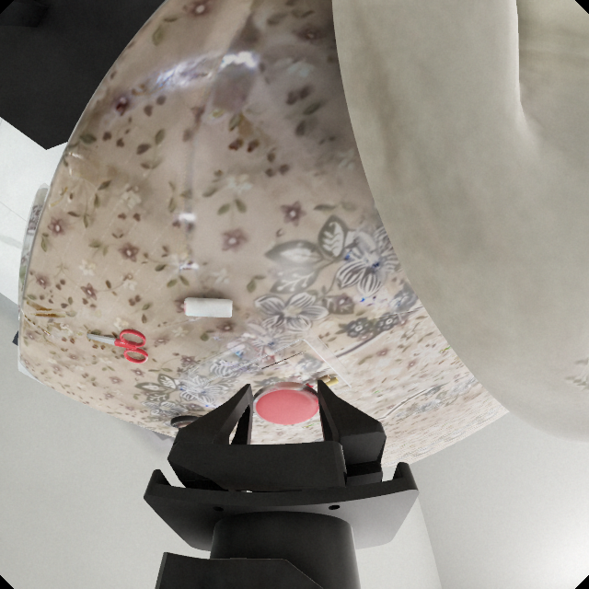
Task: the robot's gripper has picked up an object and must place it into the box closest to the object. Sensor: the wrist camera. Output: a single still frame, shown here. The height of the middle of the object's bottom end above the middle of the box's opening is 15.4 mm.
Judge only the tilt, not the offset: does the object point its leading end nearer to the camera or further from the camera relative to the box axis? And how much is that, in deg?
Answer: Further, 9°

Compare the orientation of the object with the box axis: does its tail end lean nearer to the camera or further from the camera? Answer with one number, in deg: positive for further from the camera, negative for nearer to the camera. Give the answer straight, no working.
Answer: -9
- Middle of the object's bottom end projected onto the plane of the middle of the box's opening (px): (283, 383)
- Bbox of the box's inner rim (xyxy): [185, 339, 351, 424]
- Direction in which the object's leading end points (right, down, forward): [-0.05, -0.53, 0.84]
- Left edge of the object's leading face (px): (252, 403)

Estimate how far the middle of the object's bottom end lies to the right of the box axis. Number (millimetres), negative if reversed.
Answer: 10.0

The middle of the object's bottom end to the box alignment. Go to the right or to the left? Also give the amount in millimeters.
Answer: Left, 10.0 mm
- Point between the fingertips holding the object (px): (284, 389)

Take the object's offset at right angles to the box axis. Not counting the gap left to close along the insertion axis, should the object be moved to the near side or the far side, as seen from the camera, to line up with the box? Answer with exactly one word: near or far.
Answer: far

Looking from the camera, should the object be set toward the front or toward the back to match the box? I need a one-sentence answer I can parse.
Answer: It should be set toward the back.
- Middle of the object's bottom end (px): (286, 401)
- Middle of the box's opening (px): (271, 392)
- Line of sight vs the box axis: 61°

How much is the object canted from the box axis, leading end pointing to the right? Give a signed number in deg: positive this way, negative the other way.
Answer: 4

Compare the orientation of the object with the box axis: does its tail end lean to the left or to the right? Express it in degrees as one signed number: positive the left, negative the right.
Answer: 4
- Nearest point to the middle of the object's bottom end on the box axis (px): (273, 410)
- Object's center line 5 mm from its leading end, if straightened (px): (286, 408)
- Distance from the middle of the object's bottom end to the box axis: 15.5 mm
